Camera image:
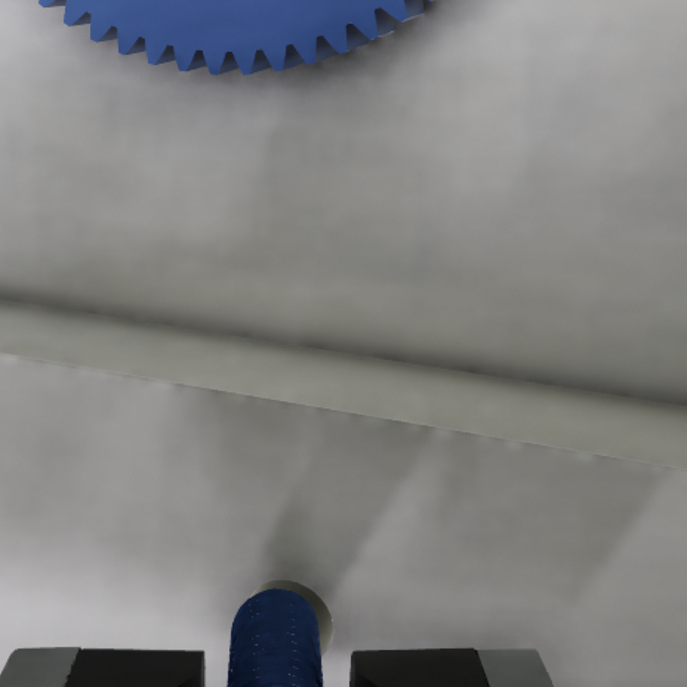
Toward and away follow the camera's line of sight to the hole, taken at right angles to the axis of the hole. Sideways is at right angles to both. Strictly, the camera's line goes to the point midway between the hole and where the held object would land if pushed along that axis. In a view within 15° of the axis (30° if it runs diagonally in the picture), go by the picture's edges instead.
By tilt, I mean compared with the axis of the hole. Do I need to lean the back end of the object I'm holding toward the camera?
No.
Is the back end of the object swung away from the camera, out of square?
No
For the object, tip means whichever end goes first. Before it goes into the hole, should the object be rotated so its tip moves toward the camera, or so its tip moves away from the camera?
It should be rotated so its tip moves toward the camera.
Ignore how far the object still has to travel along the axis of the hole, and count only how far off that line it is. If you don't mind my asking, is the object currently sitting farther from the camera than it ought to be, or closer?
closer
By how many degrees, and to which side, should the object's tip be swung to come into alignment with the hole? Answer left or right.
13 degrees, right
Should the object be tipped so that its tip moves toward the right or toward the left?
Its tip should move toward the right.
